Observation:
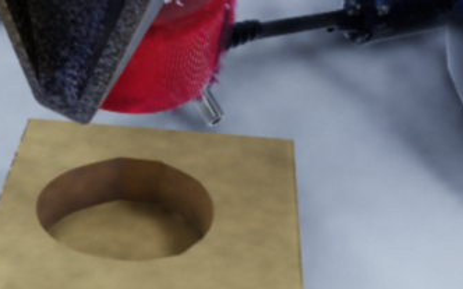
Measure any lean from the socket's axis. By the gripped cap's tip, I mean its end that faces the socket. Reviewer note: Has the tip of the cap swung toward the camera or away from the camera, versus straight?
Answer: The tip has swung 12° away from the camera.
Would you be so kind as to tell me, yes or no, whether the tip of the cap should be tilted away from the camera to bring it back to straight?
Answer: No
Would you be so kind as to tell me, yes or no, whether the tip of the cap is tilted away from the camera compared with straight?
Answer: Yes
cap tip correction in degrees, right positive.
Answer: 5
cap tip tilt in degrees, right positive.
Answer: -5
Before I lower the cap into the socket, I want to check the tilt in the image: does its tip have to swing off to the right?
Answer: Yes
